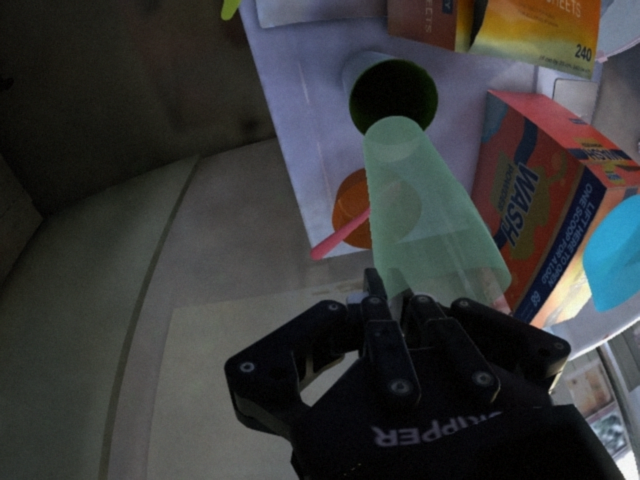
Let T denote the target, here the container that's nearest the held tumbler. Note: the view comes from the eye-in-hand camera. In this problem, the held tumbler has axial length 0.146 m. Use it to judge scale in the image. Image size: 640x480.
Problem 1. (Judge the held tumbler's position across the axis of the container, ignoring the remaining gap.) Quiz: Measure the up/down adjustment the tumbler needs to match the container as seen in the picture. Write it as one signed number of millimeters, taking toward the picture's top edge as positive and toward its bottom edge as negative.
+31 mm
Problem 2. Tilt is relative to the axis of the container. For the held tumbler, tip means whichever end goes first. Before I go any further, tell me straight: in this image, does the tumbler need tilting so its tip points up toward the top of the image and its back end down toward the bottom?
No
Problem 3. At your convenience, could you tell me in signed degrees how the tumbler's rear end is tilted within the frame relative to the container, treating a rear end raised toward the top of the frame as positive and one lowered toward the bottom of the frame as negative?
-10°
